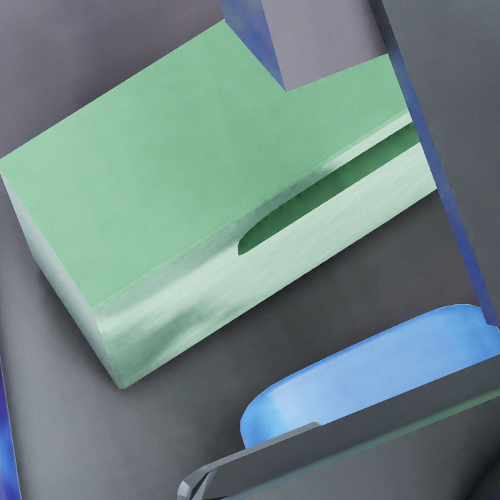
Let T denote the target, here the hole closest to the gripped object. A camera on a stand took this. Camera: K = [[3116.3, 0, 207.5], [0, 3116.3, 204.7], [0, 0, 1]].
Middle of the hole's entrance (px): (353, 171)
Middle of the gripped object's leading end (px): (359, 361)
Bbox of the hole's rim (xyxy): [237, 96, 468, 255]
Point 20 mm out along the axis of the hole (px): (424, 273)
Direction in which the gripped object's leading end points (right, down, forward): [-0.36, -0.67, 0.64]
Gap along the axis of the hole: 27.9 mm
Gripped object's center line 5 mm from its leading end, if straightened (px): (377, 388)
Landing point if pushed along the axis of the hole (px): (259, 214)
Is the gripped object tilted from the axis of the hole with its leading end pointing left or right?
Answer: Right
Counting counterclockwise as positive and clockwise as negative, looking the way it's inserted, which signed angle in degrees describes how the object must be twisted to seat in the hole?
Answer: 2°
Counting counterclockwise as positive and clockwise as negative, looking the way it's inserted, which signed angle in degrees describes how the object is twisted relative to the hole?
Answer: -2°
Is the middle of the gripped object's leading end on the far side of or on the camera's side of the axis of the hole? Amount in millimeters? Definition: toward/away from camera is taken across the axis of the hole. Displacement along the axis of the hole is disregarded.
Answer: Camera's side, 11.8 mm
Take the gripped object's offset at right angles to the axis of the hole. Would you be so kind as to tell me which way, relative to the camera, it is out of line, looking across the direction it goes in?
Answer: Toward the camera
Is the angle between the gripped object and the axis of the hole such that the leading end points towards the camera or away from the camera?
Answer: Away
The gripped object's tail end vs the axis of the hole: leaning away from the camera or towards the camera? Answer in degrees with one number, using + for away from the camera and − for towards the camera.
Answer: -26
